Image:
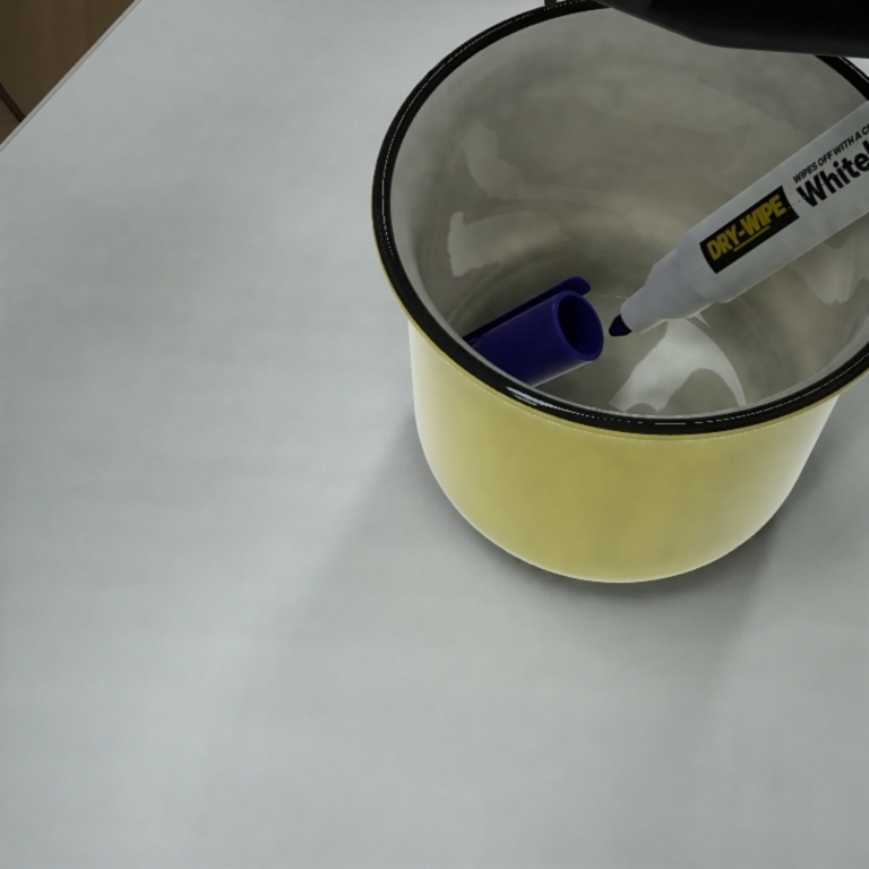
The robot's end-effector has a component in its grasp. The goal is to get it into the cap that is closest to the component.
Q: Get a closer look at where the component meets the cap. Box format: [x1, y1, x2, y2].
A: [510, 210, 720, 420]
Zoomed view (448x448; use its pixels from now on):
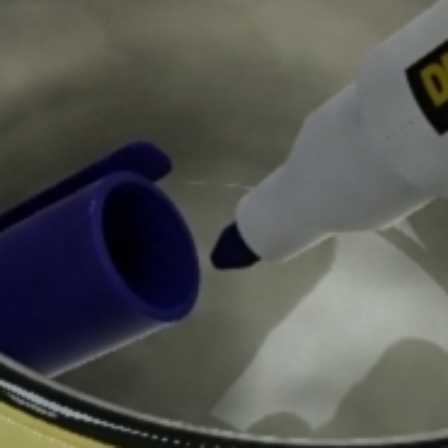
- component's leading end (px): [214, 262]
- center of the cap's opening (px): [148, 245]
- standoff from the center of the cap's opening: 5.4 mm
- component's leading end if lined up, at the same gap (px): [190, 224]
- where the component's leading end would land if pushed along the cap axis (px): [172, 283]
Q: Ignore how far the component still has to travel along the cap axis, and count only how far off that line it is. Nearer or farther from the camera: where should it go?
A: nearer
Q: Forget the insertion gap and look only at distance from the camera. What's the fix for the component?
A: Move it toward the camera.
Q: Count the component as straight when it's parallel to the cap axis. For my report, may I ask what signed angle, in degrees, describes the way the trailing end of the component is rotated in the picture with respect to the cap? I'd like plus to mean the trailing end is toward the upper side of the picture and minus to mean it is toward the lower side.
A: +7.0°
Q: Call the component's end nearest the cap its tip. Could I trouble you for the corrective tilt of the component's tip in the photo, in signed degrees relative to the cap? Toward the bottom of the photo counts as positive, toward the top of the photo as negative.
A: -7.0°
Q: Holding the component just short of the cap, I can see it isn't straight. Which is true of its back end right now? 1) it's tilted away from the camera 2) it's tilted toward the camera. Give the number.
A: 2
